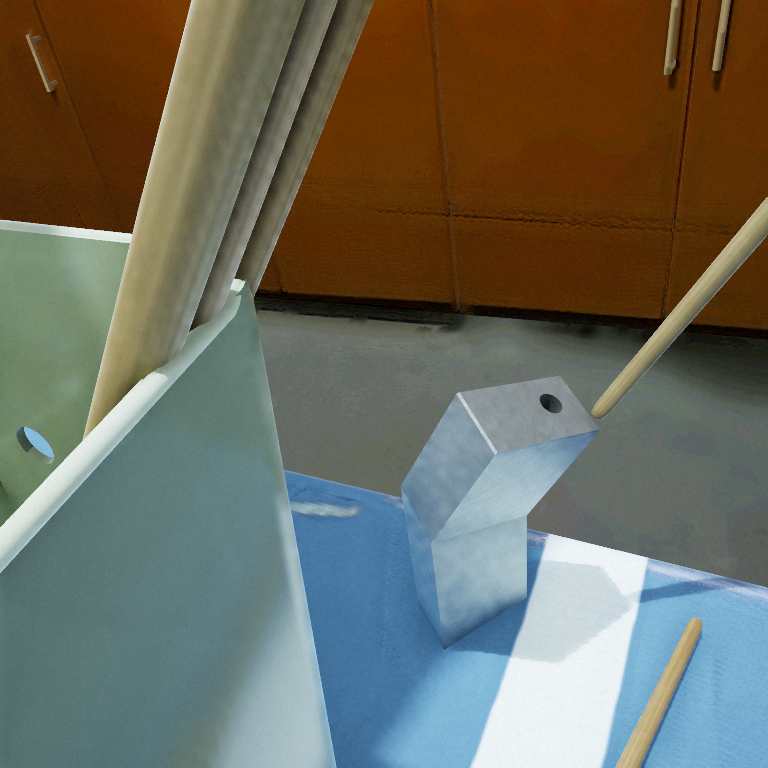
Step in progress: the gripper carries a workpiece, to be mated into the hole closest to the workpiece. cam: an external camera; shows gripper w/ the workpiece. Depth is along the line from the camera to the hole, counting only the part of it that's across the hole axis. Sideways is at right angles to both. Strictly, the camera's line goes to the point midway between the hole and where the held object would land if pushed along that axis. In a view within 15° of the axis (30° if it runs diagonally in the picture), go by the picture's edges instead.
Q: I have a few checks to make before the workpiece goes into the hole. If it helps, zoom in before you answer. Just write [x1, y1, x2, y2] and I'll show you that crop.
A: [510, 310, 690, 490]
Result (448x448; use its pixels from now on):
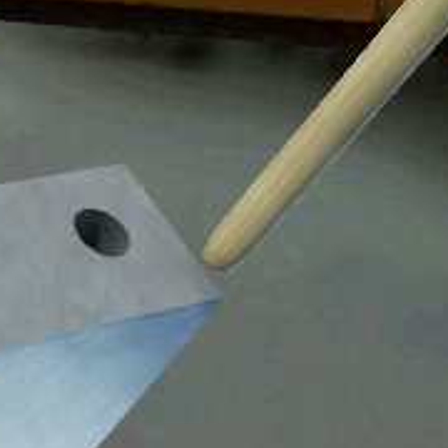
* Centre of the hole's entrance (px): (102, 232)
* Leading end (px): (212, 266)
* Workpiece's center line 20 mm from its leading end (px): (352, 103)
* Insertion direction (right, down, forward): [-0.32, 0.65, 0.69]
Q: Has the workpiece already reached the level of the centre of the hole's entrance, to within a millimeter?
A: Yes
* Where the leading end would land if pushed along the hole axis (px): (209, 269)
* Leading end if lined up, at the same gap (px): (105, 229)
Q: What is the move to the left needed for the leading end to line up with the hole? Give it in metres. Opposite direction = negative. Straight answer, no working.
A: 0.0098
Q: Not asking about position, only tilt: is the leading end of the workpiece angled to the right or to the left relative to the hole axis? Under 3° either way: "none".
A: none
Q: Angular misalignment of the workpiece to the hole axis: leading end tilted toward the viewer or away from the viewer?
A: Toward
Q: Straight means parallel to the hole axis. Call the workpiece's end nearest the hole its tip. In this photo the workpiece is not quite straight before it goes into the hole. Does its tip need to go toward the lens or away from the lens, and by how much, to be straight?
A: Away from the lens, 17°
